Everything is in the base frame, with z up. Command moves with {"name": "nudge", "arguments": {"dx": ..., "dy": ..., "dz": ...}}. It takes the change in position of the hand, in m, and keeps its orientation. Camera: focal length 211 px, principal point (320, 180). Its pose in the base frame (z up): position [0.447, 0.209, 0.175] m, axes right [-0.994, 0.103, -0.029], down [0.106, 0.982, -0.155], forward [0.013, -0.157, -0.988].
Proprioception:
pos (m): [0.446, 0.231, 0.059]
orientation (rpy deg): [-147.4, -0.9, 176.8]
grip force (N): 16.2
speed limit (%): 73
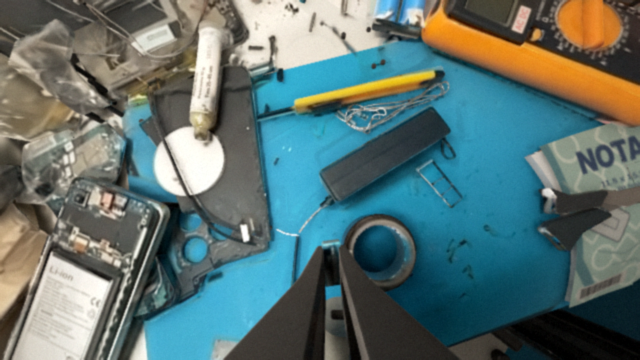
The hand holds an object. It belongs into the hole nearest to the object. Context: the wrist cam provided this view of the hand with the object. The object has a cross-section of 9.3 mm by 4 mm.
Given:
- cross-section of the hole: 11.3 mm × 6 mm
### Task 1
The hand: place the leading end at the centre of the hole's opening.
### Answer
{"name": "nudge", "arguments": {"dx": -0.003, "dy": 0.015, "dz": 0.002}}
